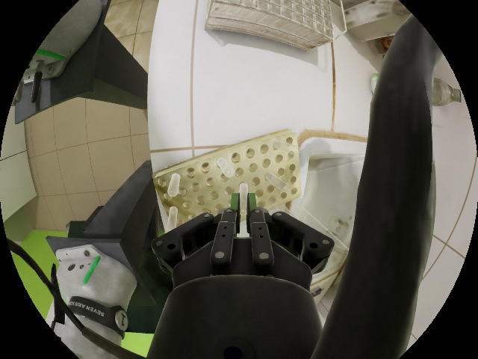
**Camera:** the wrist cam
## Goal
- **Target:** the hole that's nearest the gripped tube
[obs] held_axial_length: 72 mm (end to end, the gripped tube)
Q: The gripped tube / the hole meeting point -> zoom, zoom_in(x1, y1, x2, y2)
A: zoom_in(180, 140, 280, 240)
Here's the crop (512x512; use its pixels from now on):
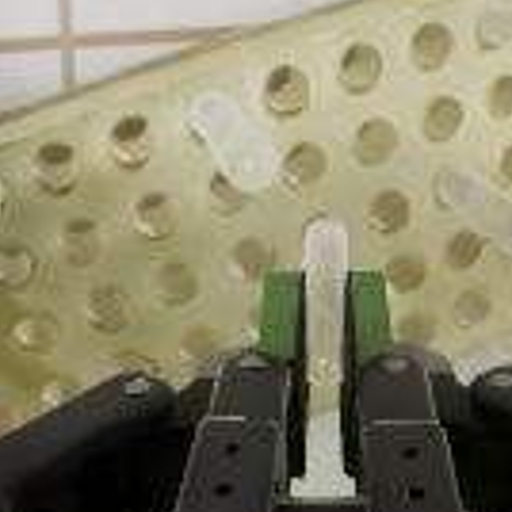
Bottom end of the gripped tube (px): (326, 237)
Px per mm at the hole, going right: 3.4
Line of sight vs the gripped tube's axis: 22°
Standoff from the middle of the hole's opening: 3 mm
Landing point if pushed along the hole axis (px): (323, 233)
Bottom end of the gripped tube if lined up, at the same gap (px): (324, 237)

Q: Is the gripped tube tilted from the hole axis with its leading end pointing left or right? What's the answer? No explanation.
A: Right
